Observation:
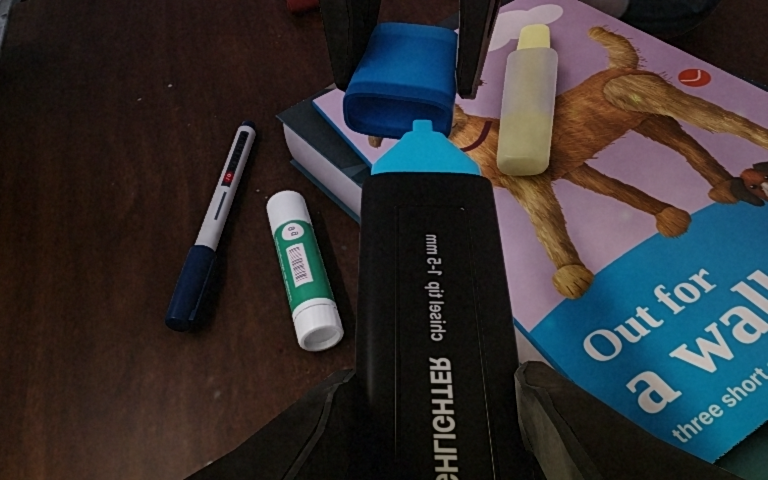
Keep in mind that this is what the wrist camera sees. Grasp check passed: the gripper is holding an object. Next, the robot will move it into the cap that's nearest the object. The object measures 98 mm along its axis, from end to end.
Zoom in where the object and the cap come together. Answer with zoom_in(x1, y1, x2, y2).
zoom_in(290, 10, 530, 250)
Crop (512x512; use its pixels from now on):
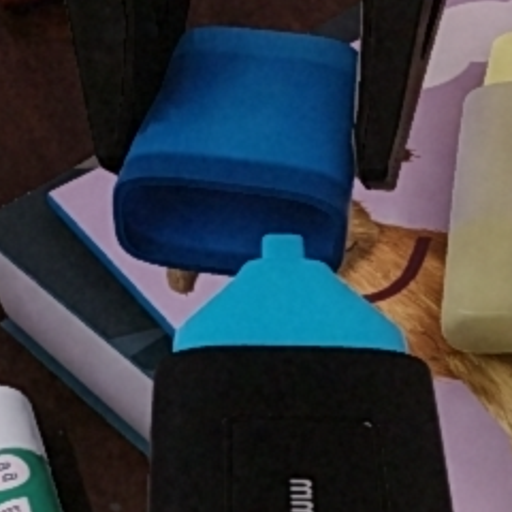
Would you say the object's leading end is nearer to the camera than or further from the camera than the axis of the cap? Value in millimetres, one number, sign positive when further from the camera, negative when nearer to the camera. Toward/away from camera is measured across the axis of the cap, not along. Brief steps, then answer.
Leading end at (282,238), cap at (227,231)
Gap along the axis ≈ 1.2 mm
Pushed straight in, it lands at (283,231)
Its miss has a component of 12.9 px nearer to the camera
Scale that way ≈ 6.87 px/mm
Offset = 12.9 / 6.87 = 1.9 mm
=> -1.9
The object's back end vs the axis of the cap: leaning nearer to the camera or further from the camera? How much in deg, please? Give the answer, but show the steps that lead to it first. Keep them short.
If it were straight, the object would be seen about 41° from end-on
It's seen about 37° from end-on
Its back end leans 41 - 37 = 4° nearer to the camera, so its leading end points further from the camera
=> Nearer, 4 deg
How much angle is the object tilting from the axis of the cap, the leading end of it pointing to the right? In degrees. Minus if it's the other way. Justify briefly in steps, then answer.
Leading end at (282,238)
30 mm back along its center line: (292,431)
If it were straight, that would be at (237,439)
The difference has a component of 50.7 px to the right
At about 10.38 px/mm, that's 50.7 / 10.38 = 4.9 mm
Its back end leans asin(4.9 / 30) = 9° that way, so its leading end points to the left
=> -9
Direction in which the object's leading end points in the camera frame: [0.01, -0.75, 0.66]
